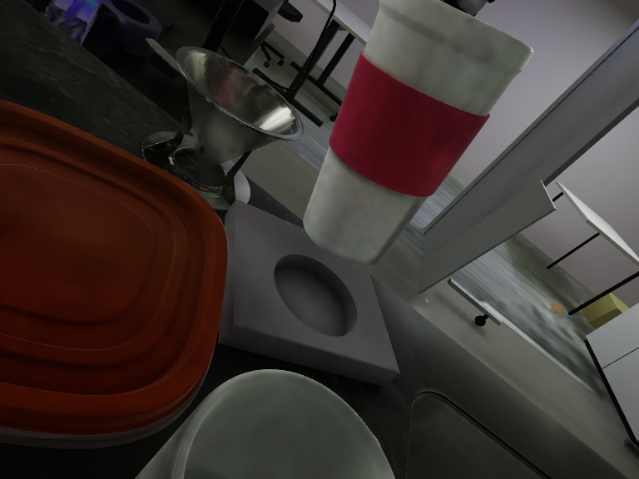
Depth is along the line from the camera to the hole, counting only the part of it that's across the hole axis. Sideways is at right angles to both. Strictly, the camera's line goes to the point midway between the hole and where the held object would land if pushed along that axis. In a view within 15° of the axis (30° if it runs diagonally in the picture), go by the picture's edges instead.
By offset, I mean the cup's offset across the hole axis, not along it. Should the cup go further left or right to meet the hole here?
right
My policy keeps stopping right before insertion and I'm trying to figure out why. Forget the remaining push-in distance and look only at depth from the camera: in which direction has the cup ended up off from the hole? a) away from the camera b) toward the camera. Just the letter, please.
a
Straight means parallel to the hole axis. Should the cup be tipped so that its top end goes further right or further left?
right
